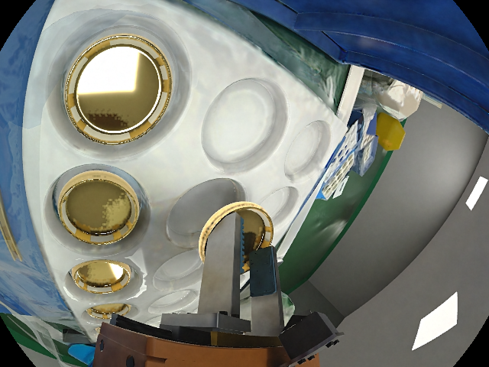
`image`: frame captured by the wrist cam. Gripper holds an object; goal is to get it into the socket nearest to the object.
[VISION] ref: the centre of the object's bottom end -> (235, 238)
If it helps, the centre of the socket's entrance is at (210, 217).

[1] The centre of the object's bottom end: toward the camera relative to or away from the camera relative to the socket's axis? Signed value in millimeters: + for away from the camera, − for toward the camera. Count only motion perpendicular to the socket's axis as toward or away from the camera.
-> -0.3
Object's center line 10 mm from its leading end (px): (241, 244)
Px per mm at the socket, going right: 1.1
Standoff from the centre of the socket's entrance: 34.3 mm
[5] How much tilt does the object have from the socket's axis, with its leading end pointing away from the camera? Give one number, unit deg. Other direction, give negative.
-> 21
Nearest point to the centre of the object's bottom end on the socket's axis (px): (228, 243)
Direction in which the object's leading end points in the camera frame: [-0.52, -0.22, 0.82]
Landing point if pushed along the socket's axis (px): (215, 212)
